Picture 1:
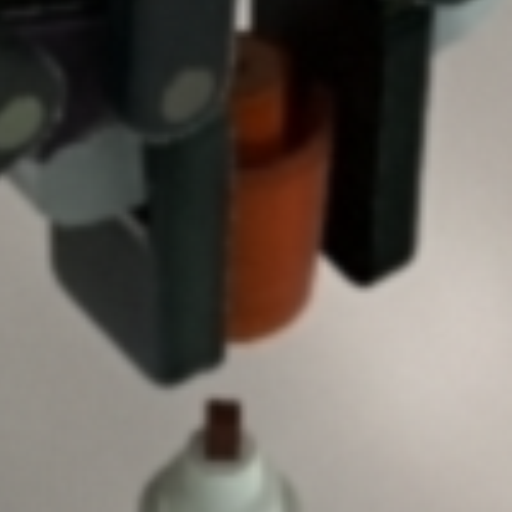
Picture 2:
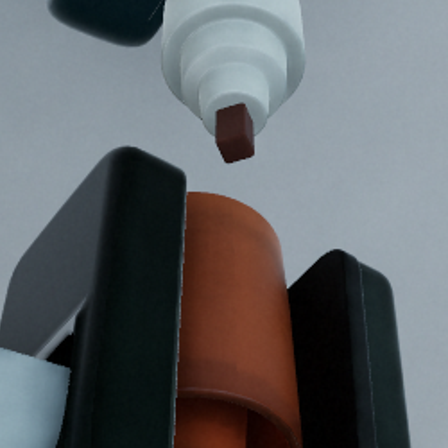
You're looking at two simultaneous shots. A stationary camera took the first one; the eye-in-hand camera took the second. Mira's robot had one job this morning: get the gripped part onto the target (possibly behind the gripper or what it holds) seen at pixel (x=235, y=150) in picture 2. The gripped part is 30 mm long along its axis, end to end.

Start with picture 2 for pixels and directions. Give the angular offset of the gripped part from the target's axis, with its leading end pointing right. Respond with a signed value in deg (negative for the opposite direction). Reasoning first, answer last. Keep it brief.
Leading end at (193, 258)
20 mm back along its center line: (189, 414)
If it were straight, that would be at (189, 415)
The difference has a component of 0.1 px right
At about 11.45 px/mm, that's 0.1 / 11.45 = 0.0 mm
Its rear end leans asin(0.0 / 20) = 0° that way
Final answer: 0
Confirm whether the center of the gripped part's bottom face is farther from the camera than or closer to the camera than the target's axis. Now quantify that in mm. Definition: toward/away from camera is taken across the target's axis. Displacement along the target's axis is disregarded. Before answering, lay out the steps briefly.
Picture 2: leading end at (193, 258), target at (235, 150)
Picture 1: leading end at (225, 278), target at (223, 411)
Let g be the gap along the axis, d the offset away from picture 2's camera, and s the offset to the right in picture 2
s ≈ -4.4 mm
In picture 2 it looks 10.9 mm out along the axis: 0.62 g + 0.78 d + 0.02 s = 10.9
In picture 1 it looks -0.2 mm across the axis (right is positive): -0.94 d - 0.33 s = -0.2
Solving: g = 15.5 mm, d = 1.8 mm
Final answer: farther, 1.8 mm
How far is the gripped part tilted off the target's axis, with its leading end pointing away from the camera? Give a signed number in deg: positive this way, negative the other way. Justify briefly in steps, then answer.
If it were straight, the gripped part would be seen about 44° from end-on
It's seen about 43° from end-on
Its rear end leans 44 - 43 = 1° closer to the camera, so its leading end points farther from the camera
Final answer: 1
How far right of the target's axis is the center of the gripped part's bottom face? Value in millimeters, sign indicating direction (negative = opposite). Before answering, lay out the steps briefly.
Leading end at (193, 258), target at (235, 150)
Gap along the axis ≈ 15.4 mm
Pushed straight on, it lands at (195, 162)
Its miss has a component of 39.5 px left
Scale that way ≈ 9.0 px/mm
Offset = 39.5 / 9.0 = 4.4 mm
Final answer: -4.4
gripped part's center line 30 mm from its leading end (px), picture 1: (234, 67)
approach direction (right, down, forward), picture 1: [-0.02, 0.72, 0.69]
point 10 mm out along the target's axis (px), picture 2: (236, 209)
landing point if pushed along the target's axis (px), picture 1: (222, 376)
